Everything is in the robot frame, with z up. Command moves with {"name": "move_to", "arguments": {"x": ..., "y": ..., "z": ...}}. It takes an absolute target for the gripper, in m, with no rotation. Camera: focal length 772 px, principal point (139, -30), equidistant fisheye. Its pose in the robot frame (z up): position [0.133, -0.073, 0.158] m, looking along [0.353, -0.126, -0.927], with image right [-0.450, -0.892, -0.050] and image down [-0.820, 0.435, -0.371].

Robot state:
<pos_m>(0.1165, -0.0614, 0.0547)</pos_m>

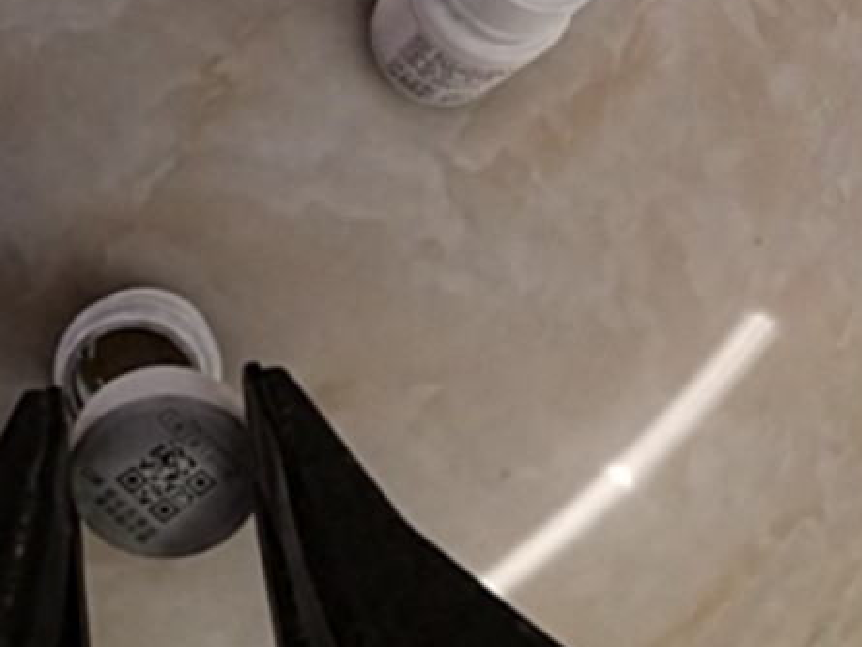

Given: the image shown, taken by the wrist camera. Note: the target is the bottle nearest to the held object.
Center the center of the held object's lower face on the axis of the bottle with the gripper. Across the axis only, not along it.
{"name": "move_to", "arguments": {"x": 0.1258, "y": -0.0603, "z": 0.0547}}
